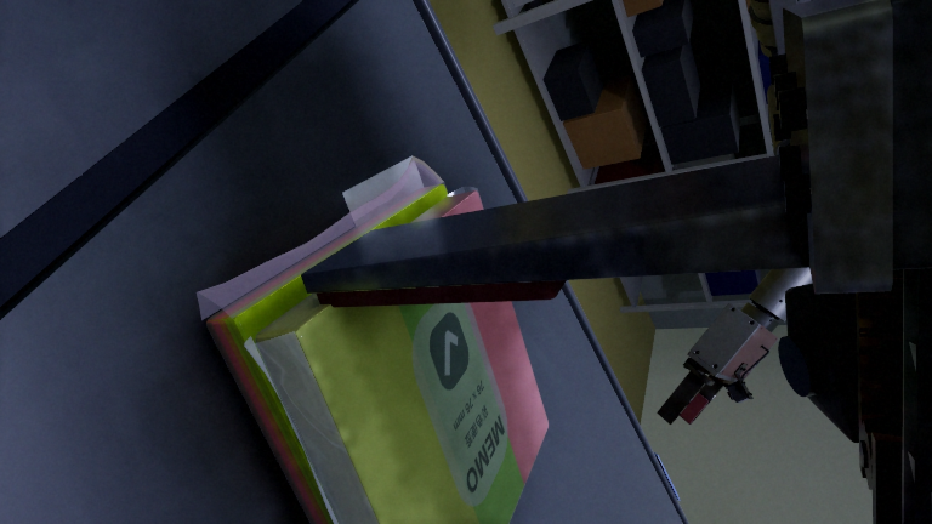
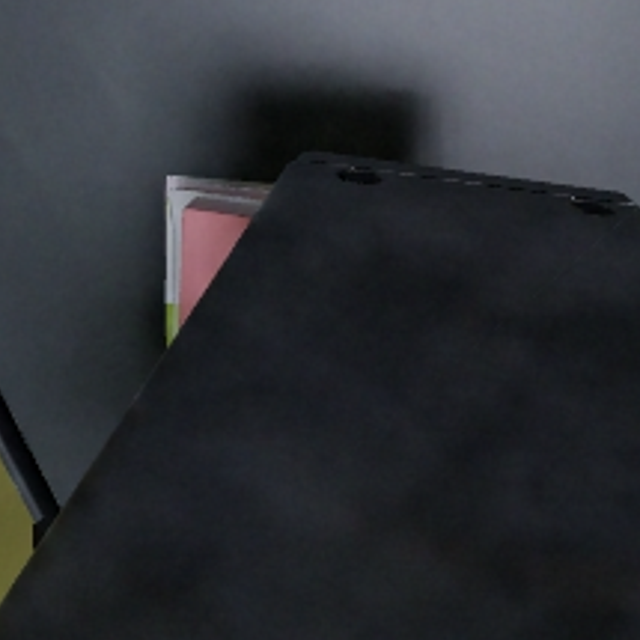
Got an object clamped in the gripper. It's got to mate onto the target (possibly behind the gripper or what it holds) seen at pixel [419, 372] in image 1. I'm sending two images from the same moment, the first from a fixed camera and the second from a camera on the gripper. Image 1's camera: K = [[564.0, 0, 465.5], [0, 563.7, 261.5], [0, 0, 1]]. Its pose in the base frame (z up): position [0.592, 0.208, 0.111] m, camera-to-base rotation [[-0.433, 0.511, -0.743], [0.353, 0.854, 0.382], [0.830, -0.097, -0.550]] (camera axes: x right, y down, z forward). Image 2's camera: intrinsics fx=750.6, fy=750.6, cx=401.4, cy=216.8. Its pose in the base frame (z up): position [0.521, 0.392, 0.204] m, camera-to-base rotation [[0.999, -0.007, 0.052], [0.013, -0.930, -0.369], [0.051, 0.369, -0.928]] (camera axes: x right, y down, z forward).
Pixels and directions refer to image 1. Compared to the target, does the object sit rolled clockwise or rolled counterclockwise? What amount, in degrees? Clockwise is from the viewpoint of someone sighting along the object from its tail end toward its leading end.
Clockwise, 2°
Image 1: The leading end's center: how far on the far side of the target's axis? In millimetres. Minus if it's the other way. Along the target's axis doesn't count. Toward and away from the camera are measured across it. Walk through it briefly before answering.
Image 1: leading end at (429, 397), target at (419, 372)
Image 2: leading end at (330, 344), target at (306, 339)
Let g be the gap along the axis, d the offset away from image 1's camera, and s the offset downward in image 1
s ≈ 6.1 mm
In image 1 it looks 2.7 mm out along the axis: 0.78 g + 0.62 d - 0.02 s = 2.7
In image 2 it looks 0.8 mm out along the axis: 0.52 g - 0.48 d - 0.71 s = 0.8
Solving: g = 6.5 mm, d = -3.6 mm
Answer: -3.6
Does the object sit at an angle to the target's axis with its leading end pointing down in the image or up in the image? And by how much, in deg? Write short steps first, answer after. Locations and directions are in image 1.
Leading end at (429, 397)
10 mm back along its center line: (466, 396)
If it were straight, that would be at (464, 398)
The difference has a component of 2.4 px up in the image
At about 4.43 px/mm, that's 2.4 / 4.43 = 0.5 mm
Its tail end leans asin(0.5 / 10) = 3° that way, so its leading end points down in the image
Answer: Down, 3°
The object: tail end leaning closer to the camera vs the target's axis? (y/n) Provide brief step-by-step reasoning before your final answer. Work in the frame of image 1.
If it were straight, the object would be seen about 53° from end-on
It's seen about 58° from end-on
Its tail end leans 58 - 53 = 5° farther from the camera, so its leading end points closer to the camera
Answer: No
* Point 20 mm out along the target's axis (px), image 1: (485, 372)
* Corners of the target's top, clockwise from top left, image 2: (162, 195), (463, 218), (428, 460), (165, 447)
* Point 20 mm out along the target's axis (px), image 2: (301, 379)
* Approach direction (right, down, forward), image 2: [-0.05, -0.37, 0.93]
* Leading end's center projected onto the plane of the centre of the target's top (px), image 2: (331, 332)
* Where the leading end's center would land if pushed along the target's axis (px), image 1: (408, 396)
